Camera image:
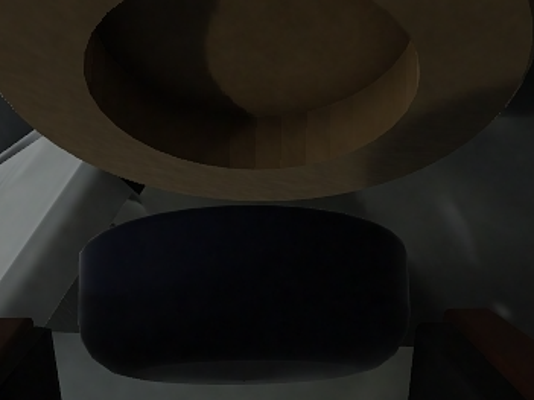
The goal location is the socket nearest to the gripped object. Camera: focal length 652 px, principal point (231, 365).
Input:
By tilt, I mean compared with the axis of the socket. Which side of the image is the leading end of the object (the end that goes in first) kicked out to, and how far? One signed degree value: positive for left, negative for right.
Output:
3°

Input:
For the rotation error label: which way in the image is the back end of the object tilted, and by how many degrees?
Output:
Right, 3°

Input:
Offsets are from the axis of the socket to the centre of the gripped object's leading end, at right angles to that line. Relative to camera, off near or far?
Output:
Far

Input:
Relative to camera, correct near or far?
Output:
Near

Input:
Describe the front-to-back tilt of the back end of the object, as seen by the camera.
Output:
Leaning away from the camera
